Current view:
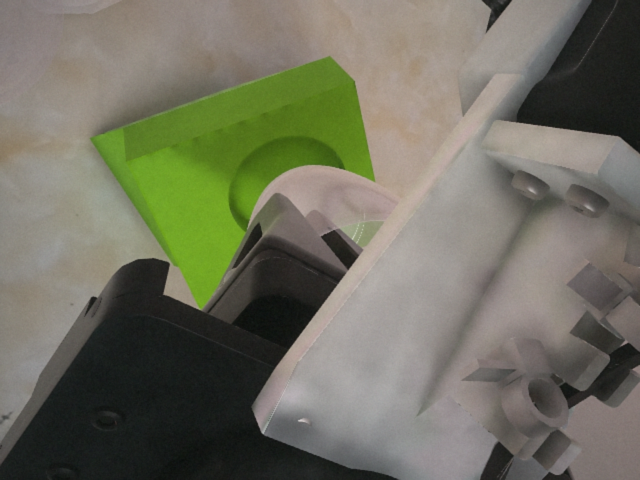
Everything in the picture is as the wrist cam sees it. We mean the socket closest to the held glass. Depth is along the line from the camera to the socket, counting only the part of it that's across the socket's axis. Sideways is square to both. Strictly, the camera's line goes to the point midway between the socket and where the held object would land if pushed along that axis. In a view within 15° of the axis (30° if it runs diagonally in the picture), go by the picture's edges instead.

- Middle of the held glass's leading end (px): x=308, y=218
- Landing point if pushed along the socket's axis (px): x=290, y=183
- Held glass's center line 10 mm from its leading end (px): x=314, y=227
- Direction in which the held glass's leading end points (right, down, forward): [-0.23, -0.43, 0.87]
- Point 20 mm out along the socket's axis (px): x=300, y=214
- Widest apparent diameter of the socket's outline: 122 px
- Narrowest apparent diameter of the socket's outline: 103 px
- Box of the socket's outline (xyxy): [228, 135, 346, 243]
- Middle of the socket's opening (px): x=289, y=192
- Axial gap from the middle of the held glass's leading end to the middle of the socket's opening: 31.0 mm
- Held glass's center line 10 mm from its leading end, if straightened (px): x=315, y=230
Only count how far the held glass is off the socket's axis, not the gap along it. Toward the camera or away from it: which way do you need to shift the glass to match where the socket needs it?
Away
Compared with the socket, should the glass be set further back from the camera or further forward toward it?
Further back
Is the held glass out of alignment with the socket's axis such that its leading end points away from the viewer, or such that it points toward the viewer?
Away
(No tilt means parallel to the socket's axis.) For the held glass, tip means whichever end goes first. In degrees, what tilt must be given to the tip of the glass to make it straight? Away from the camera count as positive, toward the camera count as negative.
-9°
